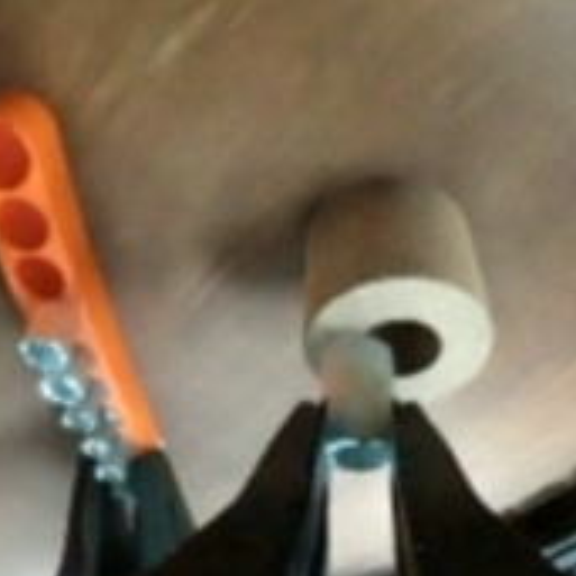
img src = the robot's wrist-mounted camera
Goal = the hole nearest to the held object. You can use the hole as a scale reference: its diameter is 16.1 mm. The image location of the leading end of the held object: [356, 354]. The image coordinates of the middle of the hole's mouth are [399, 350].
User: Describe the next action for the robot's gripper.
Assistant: Swing the held object's tail end 6° toward the camera, pivoting on its leading end. Move the held object 8 mm right. Then guide it straight in.
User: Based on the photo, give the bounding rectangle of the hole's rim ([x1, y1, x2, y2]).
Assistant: [354, 318, 443, 378]
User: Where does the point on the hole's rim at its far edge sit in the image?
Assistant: [399, 378]
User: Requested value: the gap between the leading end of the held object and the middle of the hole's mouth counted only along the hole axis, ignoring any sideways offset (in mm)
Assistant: 1 mm
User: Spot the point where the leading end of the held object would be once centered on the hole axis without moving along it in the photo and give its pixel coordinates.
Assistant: [399, 353]
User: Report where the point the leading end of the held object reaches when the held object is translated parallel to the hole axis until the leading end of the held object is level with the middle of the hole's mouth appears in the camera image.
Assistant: [356, 351]
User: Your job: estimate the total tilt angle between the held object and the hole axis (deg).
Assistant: 6°
